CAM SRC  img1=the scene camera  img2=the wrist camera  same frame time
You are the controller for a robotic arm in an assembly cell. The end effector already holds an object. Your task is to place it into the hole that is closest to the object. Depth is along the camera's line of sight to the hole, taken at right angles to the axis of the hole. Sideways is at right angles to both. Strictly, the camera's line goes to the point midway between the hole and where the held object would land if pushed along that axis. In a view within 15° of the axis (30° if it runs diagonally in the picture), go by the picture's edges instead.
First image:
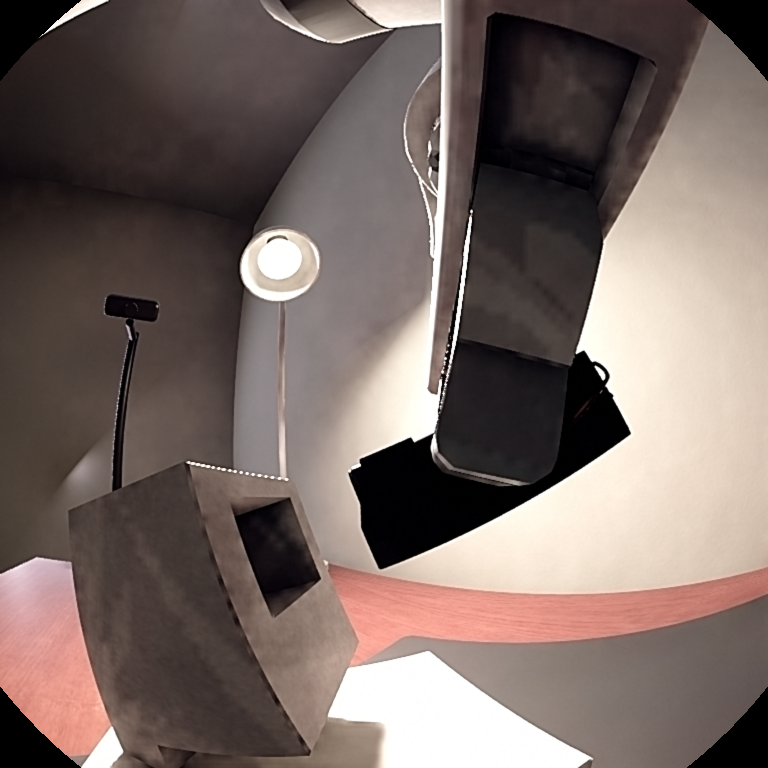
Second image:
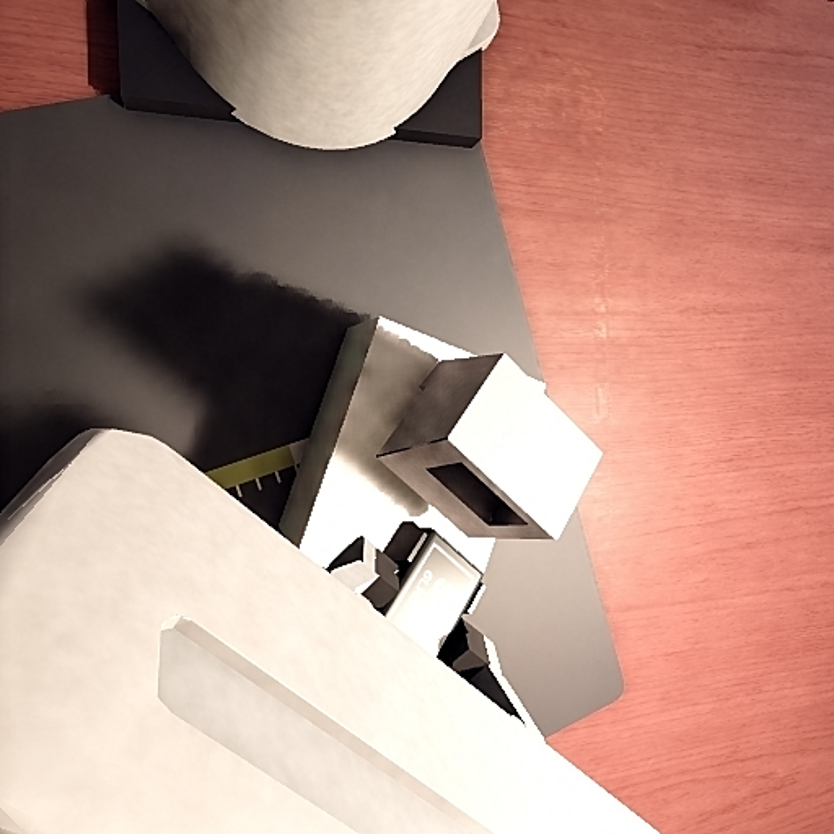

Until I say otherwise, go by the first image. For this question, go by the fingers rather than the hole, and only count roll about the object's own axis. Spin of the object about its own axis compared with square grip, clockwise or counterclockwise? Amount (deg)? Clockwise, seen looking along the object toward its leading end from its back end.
Clockwise, 2 degrees
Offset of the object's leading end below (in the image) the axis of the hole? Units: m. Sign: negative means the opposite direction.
+0.0003
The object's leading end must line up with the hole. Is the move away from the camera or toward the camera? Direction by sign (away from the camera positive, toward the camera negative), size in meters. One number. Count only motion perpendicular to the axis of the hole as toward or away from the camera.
-0.0004
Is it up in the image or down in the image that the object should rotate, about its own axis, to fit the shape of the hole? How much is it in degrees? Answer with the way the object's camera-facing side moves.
Down, 2 degrees
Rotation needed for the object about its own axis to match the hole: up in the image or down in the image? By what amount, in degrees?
Down, 2 degrees
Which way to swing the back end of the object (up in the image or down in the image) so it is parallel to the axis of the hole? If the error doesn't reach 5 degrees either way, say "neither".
neither
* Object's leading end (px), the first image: (369, 518)
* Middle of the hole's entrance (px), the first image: (282, 546)
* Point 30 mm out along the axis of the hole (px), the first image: (407, 502)
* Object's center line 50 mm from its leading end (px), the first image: (566, 421)
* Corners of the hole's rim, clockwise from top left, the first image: (228, 495), (290, 497), (321, 579), (272, 619)
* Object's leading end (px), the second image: (445, 547)
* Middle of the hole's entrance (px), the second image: (475, 496)
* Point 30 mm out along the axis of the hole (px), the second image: (431, 569)
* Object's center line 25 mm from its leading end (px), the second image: (406, 613)
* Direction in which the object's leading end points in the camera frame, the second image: [0.52, -0.73, 0.44]
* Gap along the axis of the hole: 0.0211 m
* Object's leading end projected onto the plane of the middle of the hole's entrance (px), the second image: (476, 496)
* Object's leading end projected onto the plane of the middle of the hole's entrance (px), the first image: (283, 547)
